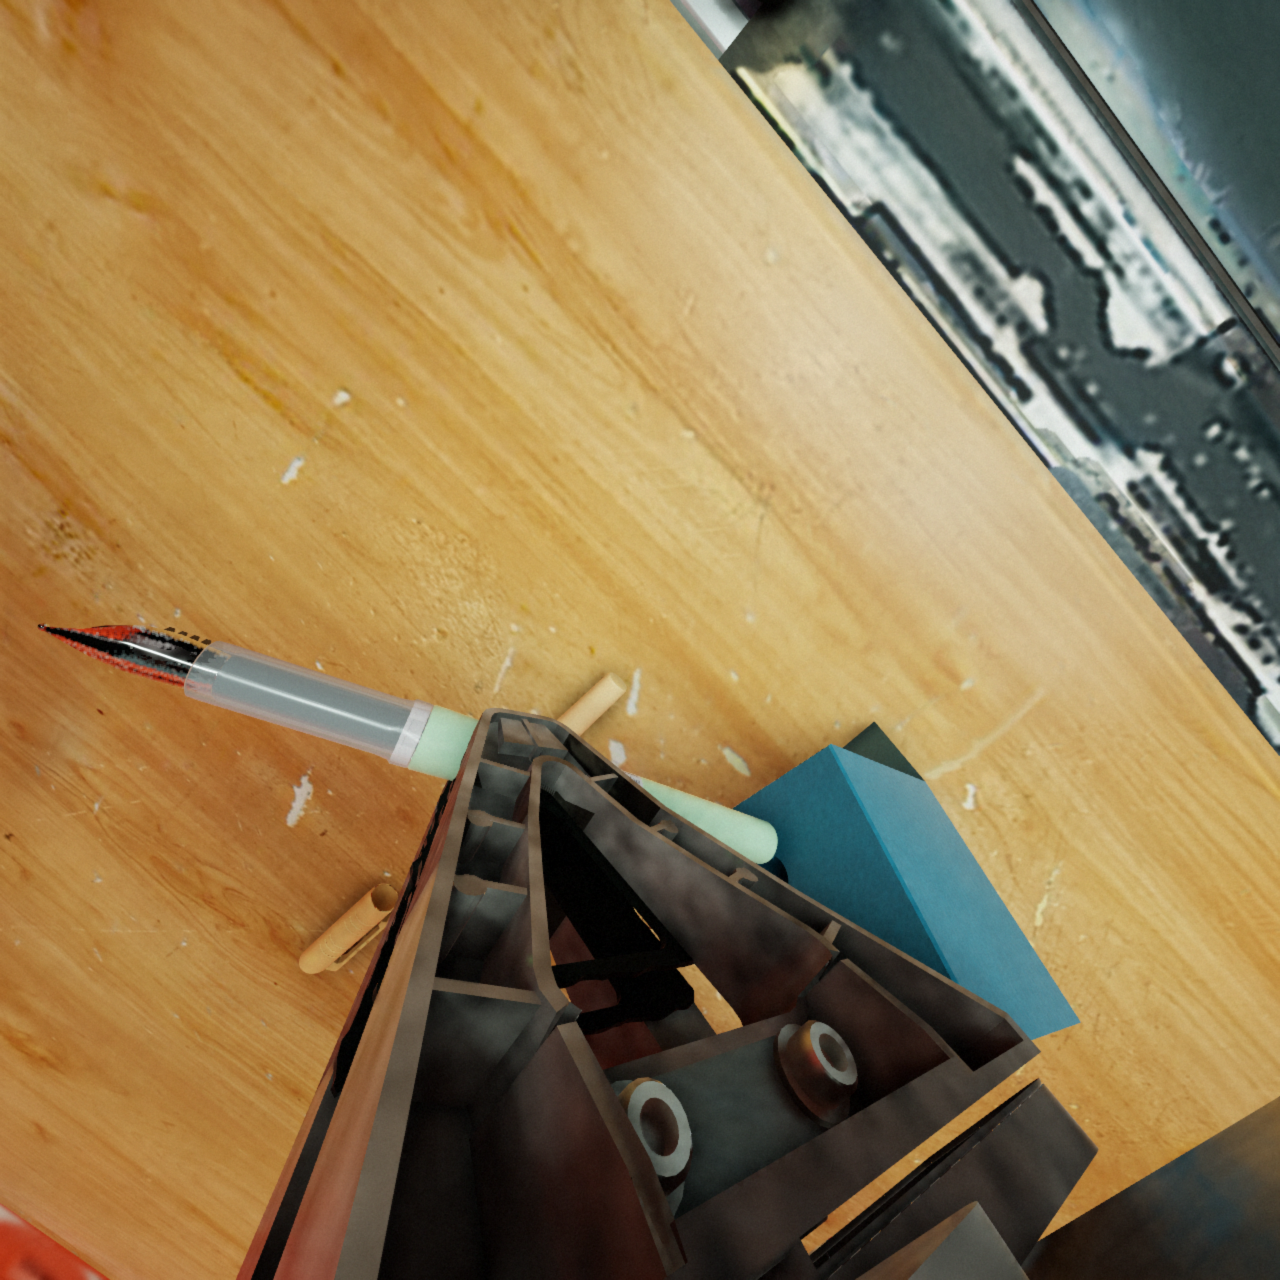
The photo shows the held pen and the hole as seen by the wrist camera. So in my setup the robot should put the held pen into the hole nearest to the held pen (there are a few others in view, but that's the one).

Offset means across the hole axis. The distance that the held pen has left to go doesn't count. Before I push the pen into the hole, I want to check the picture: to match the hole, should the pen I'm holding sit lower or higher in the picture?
lower

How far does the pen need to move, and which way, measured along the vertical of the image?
7.6 mm toward the bottom

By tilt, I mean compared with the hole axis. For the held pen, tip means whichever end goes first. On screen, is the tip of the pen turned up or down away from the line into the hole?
down

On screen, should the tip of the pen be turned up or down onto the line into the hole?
up

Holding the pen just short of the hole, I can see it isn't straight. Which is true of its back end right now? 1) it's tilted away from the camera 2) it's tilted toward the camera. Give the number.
1

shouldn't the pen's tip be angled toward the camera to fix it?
no
